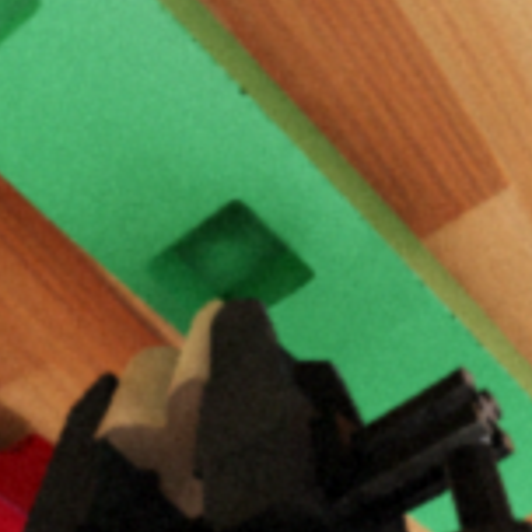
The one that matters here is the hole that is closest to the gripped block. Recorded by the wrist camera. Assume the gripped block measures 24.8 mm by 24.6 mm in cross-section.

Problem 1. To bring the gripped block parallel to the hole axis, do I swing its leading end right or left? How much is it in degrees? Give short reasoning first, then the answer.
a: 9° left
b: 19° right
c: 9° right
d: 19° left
Leading end at [213, 373]
20 mm back along its center line: [195, 437]
If it were straight, that would be at [214, 452]
The difference has a component of 18.0 px left
At about 5.91 px/mm, that's 18.0 / 5.91 = 3.0 mm
Its back end leans asin(3.0 / 20) = 9° that way, so its leading end points right
=> a
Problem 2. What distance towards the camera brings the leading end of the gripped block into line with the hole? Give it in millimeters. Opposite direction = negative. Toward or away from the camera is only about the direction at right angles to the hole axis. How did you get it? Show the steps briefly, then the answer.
Leading end at [213, 373], hole at [229, 271]
Gap along the axis ≈ 21.4 mm
Pushed straight in, it lands at [212, 302]
Its miss has a component of 30.6 px farther from the camera
Scale that way ≈ 3.78 px/mm
Offset = 30.6 / 3.78 = 8.1 mm
=> 8.1
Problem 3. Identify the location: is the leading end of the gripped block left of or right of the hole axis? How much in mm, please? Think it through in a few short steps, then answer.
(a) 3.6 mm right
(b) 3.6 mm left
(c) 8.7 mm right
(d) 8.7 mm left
Leading end at [213, 373], hole at [229, 271]
Gap along the axis ≈ 21.4 mm
Pushed straight in, it lands at [212, 302]
Its miss has a component of 17.6 px left
Scale that way ≈ 4.88 px/mm
Offset = 17.6 / 4.88 = 3.6 mm
=> b
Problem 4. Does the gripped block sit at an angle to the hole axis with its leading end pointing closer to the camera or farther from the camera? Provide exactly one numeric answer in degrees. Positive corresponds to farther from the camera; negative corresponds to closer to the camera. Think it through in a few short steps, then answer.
If it were straight, the gripped block would be seen about 44° from end-on
It's seen about 35° from end-on
Its back end leans 44 - 35 = 9° closer to the camera, so its leading end points farther from the camera
=> 9
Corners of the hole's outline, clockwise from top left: [138, 266], [237, 195], [319, 275], [221, 339]
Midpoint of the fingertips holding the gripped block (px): [199, 374]
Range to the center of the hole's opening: 17.9 cm
